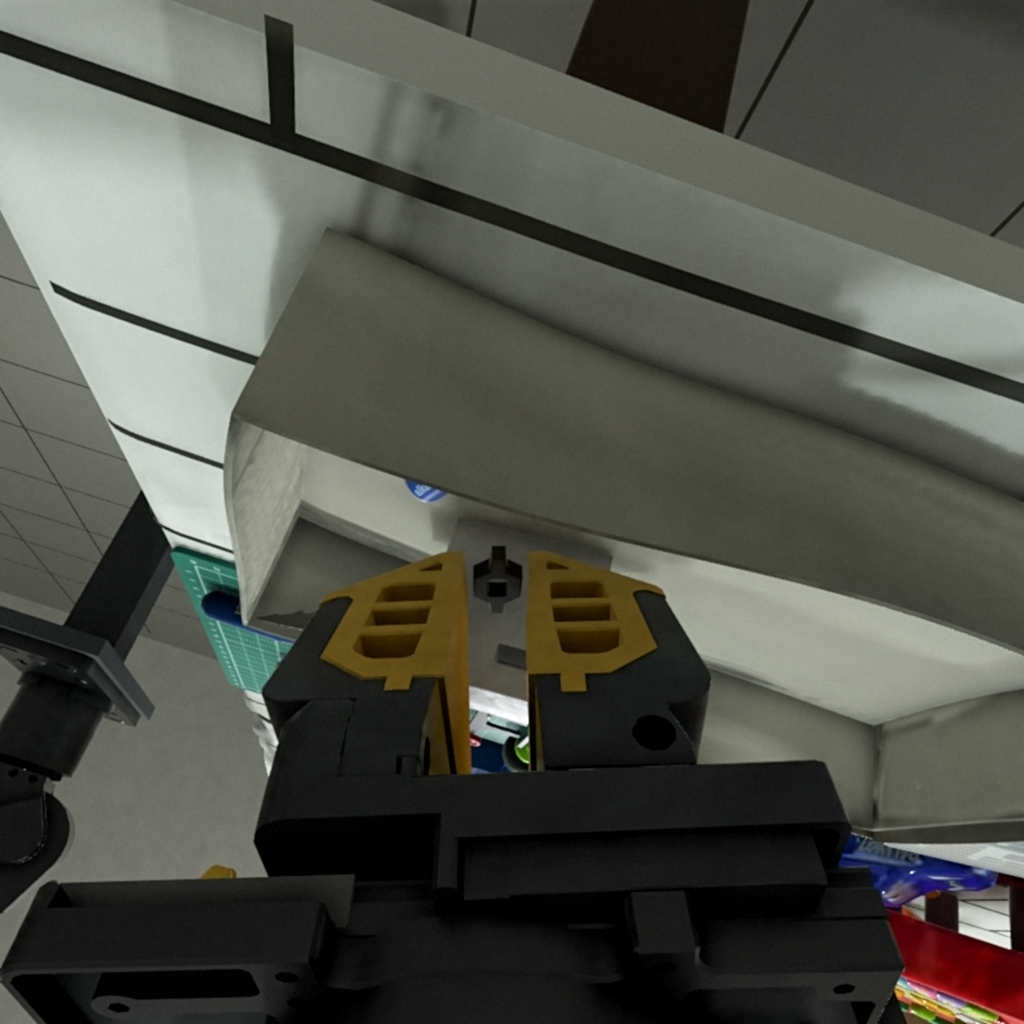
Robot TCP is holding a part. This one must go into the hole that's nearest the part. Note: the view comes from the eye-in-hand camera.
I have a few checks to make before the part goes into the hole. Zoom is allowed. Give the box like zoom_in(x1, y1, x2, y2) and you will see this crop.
zoom_in(420, 520, 600, 700)
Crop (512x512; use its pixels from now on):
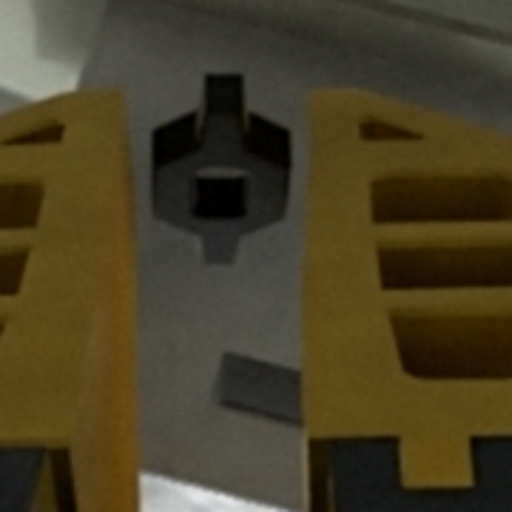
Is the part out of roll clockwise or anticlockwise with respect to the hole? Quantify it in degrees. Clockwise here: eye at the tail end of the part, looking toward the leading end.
16 deg anticlockwise
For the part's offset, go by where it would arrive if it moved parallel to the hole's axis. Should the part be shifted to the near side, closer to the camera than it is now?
Yes
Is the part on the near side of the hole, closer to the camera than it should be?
No
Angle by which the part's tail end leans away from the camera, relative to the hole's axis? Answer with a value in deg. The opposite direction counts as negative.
7
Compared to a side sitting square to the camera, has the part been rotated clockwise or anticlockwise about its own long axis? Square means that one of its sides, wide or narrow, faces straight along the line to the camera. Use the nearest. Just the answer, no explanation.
Anticlockwise
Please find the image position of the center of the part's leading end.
(216, 247)
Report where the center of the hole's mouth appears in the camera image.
(278, 392)
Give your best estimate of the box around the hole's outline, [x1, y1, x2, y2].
[207, 349, 348, 436]
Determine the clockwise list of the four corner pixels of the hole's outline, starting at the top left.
(222, 349), (348, 383), (334, 436), (207, 402)
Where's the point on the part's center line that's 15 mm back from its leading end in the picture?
(221, 154)
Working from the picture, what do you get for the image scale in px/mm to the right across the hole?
10.5
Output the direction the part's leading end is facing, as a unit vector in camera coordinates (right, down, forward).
[-0.04, 0.59, 0.81]
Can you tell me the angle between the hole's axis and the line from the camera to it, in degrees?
19
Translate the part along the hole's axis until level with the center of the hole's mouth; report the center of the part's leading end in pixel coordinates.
(209, 365)
